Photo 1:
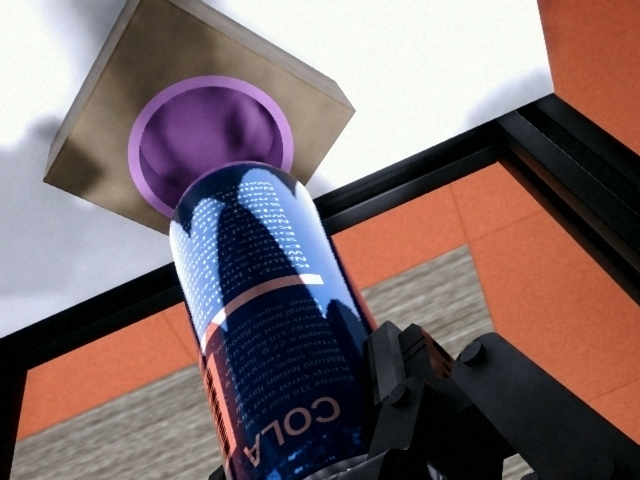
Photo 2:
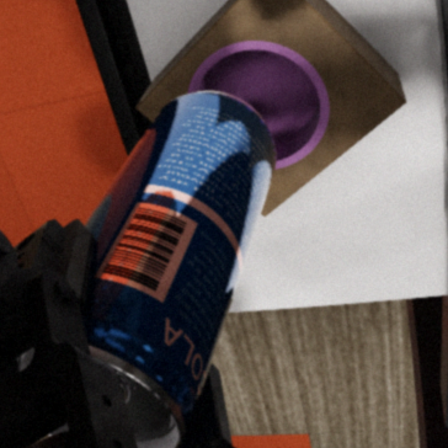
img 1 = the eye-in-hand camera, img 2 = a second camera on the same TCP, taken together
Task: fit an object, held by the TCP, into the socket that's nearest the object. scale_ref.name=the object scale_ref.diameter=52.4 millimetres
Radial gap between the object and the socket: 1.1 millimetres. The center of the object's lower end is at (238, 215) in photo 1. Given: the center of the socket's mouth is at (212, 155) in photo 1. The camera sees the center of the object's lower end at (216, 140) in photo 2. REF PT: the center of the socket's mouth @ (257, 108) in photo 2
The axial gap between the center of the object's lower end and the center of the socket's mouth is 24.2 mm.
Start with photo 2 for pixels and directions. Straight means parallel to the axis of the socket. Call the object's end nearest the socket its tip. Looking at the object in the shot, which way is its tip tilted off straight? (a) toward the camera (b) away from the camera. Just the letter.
a
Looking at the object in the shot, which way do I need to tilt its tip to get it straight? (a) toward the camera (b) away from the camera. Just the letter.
b
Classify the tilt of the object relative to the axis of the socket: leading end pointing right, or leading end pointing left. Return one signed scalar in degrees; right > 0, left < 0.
5
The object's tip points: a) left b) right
b
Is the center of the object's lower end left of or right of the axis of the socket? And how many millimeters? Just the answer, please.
Left, 13 mm
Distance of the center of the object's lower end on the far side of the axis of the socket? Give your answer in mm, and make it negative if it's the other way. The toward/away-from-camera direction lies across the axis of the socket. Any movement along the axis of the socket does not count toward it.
8
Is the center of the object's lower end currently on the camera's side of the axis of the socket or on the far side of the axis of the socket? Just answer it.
Far side
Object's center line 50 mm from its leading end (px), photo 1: (271, 302)
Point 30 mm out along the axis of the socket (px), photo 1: (220, 191)
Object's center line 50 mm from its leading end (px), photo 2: (181, 214)
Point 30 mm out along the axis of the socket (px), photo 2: (250, 139)
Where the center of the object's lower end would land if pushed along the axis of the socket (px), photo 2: (225, 115)
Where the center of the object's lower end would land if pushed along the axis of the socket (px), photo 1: (231, 185)
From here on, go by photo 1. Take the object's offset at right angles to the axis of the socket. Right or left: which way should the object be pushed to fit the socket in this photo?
It should be pushed to the left.
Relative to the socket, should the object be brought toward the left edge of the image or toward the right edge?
It should be brought toward the left edge.
